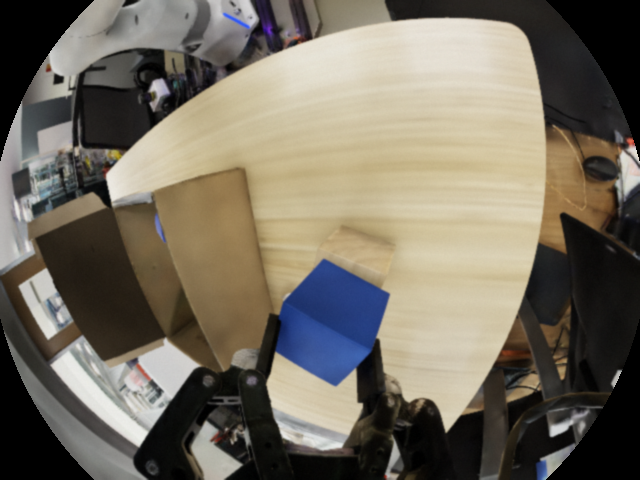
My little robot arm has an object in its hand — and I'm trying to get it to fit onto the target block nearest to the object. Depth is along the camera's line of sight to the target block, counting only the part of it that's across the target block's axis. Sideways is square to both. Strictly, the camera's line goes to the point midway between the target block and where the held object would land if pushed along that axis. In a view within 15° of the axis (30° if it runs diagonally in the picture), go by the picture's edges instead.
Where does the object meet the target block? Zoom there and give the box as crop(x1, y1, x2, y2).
crop(260, 210, 420, 370)
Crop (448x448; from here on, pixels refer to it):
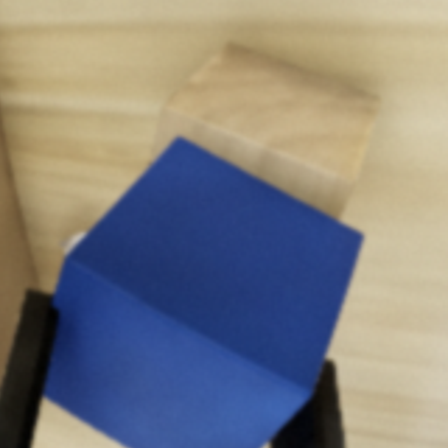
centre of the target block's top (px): (230, 223)
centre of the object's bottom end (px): (234, 253)
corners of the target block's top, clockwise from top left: (159, 104), (356, 183), (291, 324), (129, 251)
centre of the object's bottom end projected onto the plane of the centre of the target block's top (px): (240, 243)

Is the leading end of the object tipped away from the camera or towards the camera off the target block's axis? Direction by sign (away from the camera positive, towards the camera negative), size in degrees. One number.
0

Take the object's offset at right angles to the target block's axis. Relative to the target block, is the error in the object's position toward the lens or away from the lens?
Away from the lens

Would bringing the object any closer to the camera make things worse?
No

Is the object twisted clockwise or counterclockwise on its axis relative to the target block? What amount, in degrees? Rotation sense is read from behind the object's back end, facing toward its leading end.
7 degrees clockwise

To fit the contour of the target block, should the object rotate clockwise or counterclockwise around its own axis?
counterclockwise

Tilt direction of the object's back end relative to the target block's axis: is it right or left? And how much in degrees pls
0 degrees
